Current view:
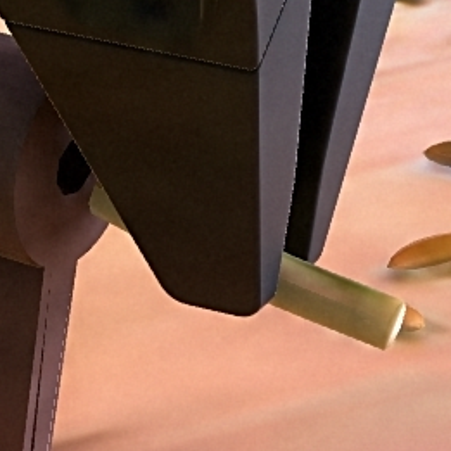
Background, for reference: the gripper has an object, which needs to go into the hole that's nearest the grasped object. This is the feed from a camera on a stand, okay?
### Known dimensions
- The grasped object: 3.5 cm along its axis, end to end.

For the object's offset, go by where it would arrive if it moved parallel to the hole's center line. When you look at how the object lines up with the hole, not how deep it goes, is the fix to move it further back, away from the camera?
No
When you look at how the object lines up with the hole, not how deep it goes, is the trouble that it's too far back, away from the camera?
Yes
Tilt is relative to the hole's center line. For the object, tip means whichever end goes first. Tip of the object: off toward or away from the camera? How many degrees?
Toward, 9°
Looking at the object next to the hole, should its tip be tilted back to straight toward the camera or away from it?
Its tip should be tilted back away from the camera.
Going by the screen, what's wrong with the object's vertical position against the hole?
It's low
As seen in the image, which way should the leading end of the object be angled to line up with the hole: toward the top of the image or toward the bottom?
bottom
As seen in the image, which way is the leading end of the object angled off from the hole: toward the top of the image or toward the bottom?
top
